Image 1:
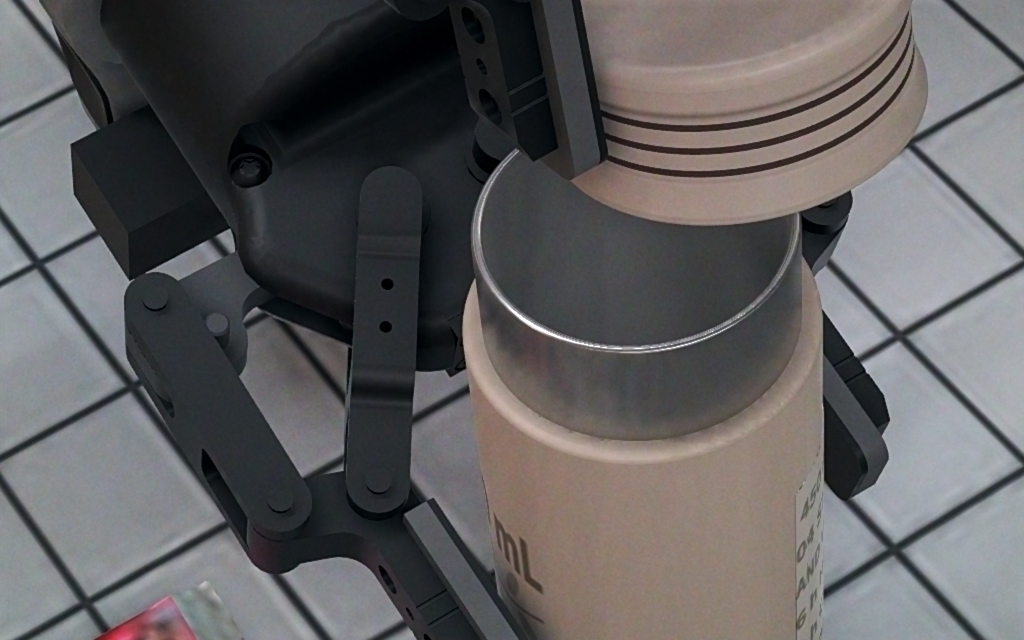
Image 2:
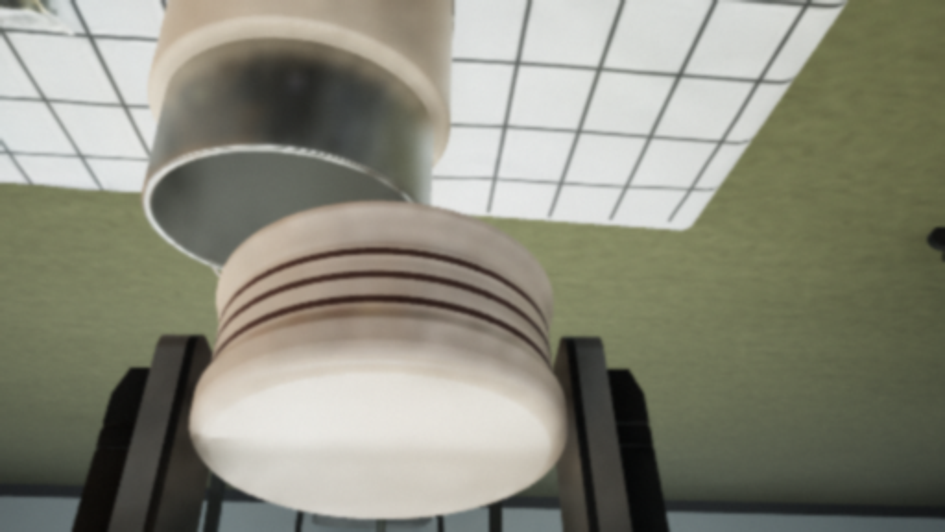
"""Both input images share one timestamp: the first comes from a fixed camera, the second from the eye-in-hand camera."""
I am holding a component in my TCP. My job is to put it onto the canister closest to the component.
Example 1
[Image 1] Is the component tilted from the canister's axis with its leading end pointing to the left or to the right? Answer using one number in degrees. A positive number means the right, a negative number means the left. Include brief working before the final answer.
Leading end at x=736, y=106
20 mm back along its center line: x=721, y=9
If it were straight, that would be at x=733, y=22
The difference has a component of 11.2 px to the left
At about 6.08 px/mm, that's 11.2 / 6.08 = 1.8 mm
Its tail end leans asin(1.8 / 20) = 5° that way, so its leading end points to the right
Answer: +5
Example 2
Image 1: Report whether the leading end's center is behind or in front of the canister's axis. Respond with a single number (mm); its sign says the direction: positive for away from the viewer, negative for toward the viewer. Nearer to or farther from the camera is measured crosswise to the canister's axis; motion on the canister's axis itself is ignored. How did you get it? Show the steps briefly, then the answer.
Image 1: leading end at x=736, y=106, canister at x=635, y=223
Image 2: leading end at x=388, y=311, canister at x=290, y=228
Let g be the gap along the axis, d the offset away from image 1's camera, and s the offset to the right in image 1
s ≈ 18.1 mm
In image 1 it looks 18.6 mm out along the axis: 0.66 g + 0.75 d - 0.02 s = 18.6
In image 2 it looks 13.6 mm out along the axis: 0.88 g - 0.44 d + 0.18 s = 13.6
Solving: g = 16.9 mm, d = 10.4 mm
Answer: +10.4
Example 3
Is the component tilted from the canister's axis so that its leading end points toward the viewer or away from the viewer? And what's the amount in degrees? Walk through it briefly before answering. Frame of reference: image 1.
If it were straight, the component would be seen about 43° from end-on
It's seen about 54° from end-on
Its tail end leans 54 - 43 = 11° away from the viewer, so its leading end points toward the viewer
Answer: 11° toward
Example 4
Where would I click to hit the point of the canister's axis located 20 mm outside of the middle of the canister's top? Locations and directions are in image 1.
x=629, y=144
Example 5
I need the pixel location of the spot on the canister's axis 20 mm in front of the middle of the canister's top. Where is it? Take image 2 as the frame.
x=278, y=319
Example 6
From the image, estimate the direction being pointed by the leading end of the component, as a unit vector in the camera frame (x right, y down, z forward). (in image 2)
[-0.03, -0.79, 0.61]
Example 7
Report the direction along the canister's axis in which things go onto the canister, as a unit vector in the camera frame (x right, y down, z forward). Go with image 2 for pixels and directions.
[0.01, -0.89, 0.45]
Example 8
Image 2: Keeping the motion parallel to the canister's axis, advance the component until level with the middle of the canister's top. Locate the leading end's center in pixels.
x=393, y=236
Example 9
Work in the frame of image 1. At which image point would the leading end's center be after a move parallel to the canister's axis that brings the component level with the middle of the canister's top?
x=738, y=173
